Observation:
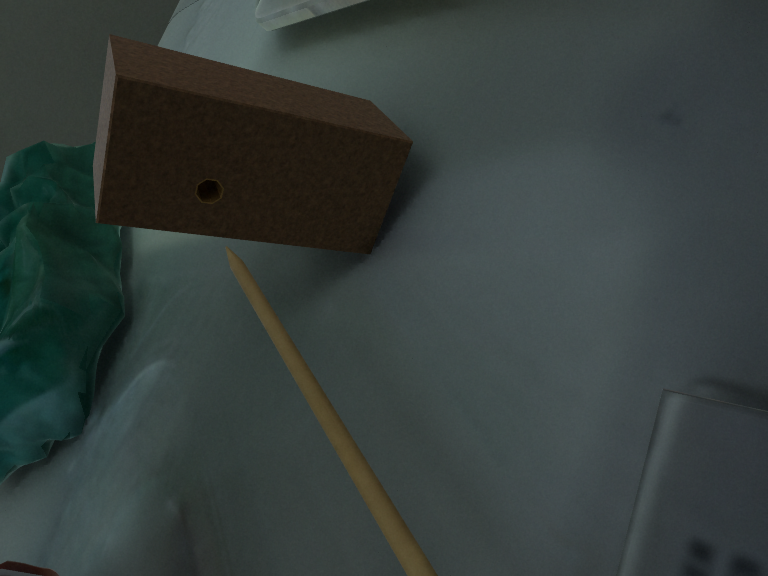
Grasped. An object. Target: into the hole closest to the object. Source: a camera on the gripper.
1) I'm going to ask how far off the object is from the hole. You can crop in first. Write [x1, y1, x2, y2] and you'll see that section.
[150, 150, 320, 320]
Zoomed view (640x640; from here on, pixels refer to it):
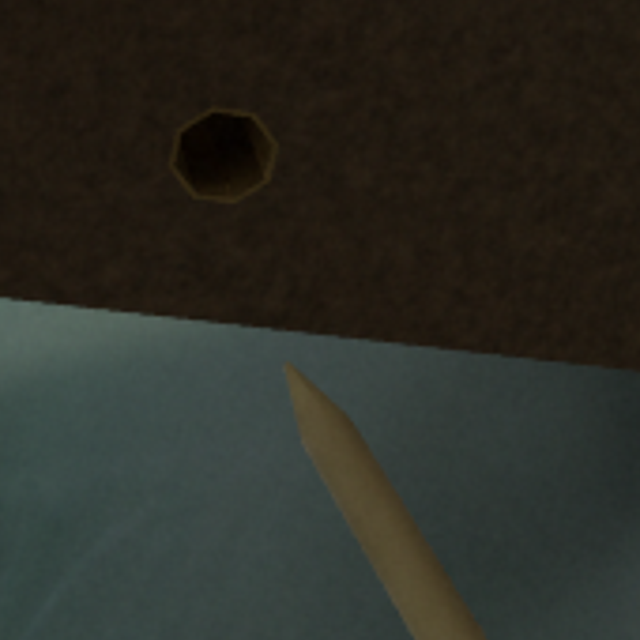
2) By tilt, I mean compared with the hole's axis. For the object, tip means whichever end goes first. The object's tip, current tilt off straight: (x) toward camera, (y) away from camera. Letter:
y
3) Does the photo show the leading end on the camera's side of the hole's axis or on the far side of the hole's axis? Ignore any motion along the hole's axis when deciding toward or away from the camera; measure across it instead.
far side
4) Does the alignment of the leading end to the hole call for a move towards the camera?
yes
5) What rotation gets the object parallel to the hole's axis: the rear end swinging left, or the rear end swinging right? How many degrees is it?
6 degrees left
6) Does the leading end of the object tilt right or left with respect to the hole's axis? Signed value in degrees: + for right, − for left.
-6
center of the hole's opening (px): x=223, y=155
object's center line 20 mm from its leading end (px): x=360, y=486
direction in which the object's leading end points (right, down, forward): [-0.46, -0.50, 0.73]
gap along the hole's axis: 0.0306 m
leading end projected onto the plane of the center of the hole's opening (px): x=226, y=192
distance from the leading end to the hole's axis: 0.0036 m
